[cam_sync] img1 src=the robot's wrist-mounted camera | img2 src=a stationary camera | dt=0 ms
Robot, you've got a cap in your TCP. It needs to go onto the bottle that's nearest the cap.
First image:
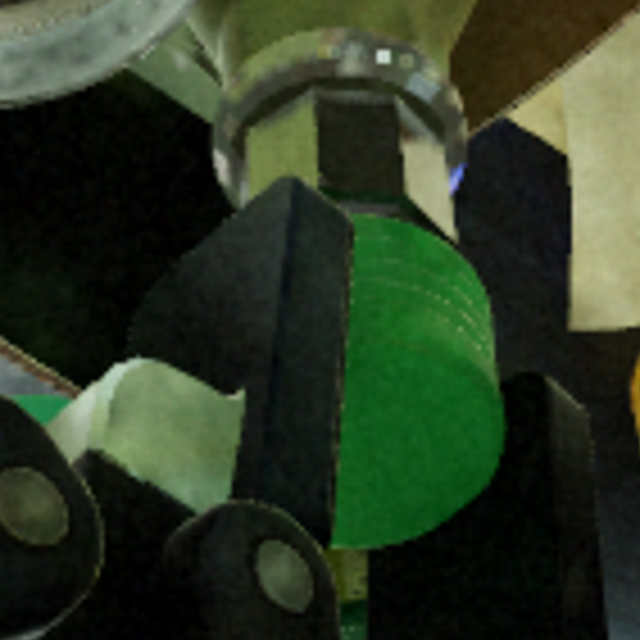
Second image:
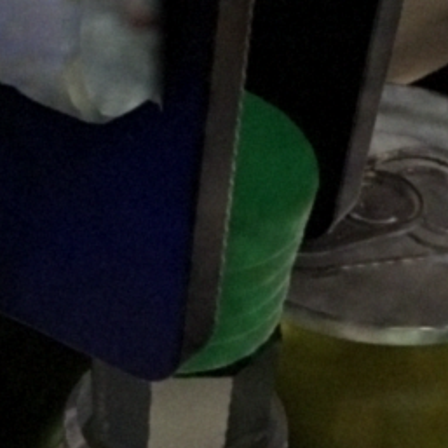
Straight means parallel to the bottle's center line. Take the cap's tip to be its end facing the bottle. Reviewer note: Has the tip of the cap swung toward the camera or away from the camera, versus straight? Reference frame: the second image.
The tip has swung 2° toward the camera.
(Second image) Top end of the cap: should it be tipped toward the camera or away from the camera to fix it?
toward
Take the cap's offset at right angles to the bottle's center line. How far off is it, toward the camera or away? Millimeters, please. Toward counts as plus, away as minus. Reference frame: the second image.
+1 mm
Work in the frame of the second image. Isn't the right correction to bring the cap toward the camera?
No
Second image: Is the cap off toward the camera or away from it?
toward
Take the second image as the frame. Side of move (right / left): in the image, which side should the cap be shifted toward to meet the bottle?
Right
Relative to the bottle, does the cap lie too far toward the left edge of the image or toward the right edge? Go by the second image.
It lies too far toward the left edge.
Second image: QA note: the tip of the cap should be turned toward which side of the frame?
Right
